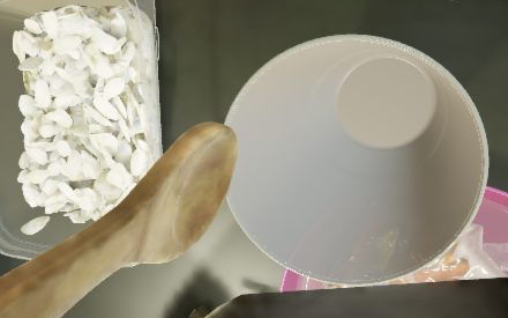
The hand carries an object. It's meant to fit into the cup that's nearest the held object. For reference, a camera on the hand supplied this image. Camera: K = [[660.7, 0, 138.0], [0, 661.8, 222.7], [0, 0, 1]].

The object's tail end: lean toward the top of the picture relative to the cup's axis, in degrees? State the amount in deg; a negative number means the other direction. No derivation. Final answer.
3

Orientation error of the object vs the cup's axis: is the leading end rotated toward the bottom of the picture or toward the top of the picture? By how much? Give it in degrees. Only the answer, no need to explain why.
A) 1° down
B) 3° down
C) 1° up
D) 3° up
B

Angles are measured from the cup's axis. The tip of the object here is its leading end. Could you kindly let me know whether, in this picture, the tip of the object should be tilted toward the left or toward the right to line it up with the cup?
The tip should be tilted toward the right.

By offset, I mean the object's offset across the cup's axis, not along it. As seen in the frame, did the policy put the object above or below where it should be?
Below

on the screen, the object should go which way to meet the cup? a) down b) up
b

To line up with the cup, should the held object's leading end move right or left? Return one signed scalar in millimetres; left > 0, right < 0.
-44

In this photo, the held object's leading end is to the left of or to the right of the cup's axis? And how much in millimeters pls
left, 44 mm

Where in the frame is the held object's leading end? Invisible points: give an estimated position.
x=226, y=171

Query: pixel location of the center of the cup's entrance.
x=342, y=166

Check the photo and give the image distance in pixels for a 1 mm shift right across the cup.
2.7

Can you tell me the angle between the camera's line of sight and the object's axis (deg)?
17°

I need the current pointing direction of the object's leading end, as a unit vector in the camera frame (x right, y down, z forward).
[0.35, -0.26, 0.90]

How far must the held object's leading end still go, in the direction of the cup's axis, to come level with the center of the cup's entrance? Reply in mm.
8 mm

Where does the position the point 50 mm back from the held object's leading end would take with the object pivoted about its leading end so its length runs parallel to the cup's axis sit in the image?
x=182, y=207

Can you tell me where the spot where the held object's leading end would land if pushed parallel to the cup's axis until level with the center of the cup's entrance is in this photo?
x=231, y=167
